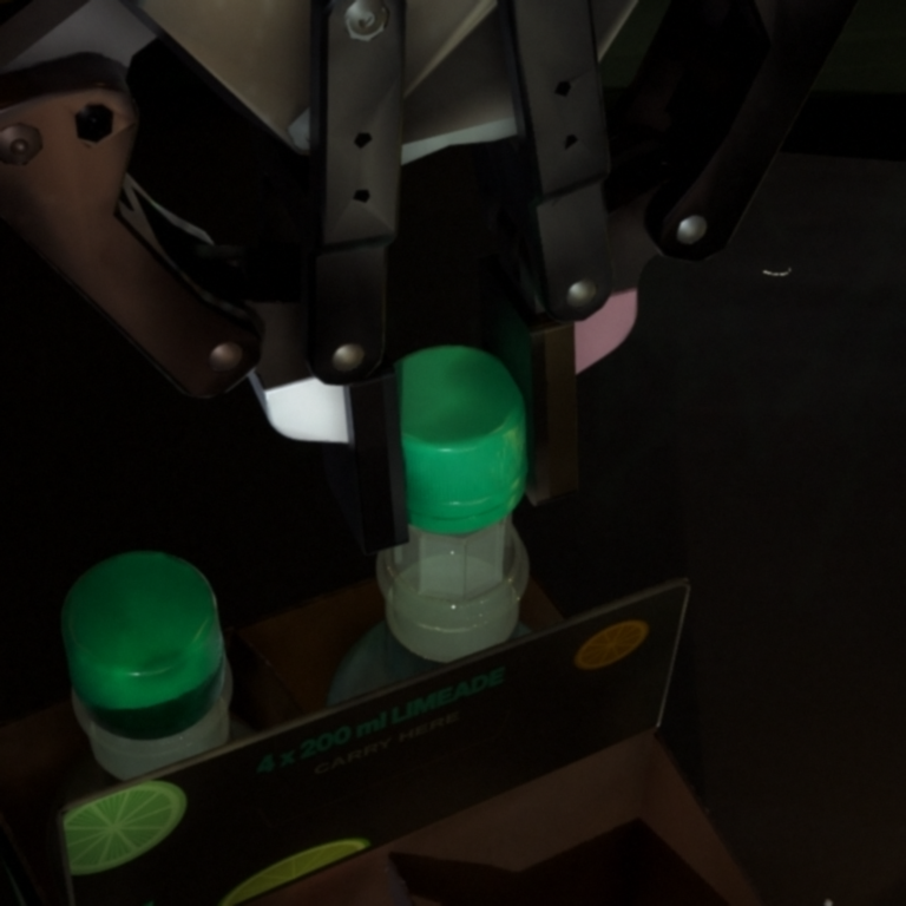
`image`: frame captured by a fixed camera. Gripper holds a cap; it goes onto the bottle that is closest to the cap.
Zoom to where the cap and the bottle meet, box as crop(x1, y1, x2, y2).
crop(360, 320, 580, 540)
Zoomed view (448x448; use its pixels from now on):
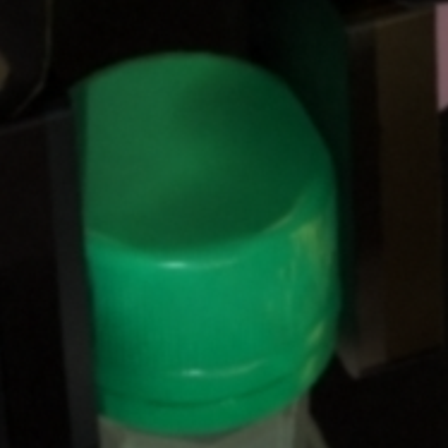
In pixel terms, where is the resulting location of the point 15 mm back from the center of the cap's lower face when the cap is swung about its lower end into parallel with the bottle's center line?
(190, 207)
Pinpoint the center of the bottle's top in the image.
(190, 361)
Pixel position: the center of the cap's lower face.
(189, 324)
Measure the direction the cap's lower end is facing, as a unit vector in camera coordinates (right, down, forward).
[0.04, 0.70, 0.71]
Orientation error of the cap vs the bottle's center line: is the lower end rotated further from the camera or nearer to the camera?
nearer
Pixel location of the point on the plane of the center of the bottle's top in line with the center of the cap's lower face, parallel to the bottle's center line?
(188, 355)
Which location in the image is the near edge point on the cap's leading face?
(187, 435)
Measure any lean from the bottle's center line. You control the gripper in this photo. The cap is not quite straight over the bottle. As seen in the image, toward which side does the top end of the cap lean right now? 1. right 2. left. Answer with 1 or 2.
2
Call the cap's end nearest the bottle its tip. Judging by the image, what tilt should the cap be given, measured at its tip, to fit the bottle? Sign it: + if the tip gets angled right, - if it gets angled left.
-3°
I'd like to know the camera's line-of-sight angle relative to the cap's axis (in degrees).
44 degrees
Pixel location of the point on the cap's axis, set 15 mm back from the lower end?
(181, 194)
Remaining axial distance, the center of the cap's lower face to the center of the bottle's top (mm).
4 mm
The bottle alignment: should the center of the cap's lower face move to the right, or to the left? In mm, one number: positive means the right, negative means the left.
0
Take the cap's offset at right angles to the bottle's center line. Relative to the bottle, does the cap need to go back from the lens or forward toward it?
Forward toward the lens, 1 mm.
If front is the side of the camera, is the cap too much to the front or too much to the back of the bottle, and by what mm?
Too much to the back, 1 mm.
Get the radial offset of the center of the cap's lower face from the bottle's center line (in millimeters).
1 mm
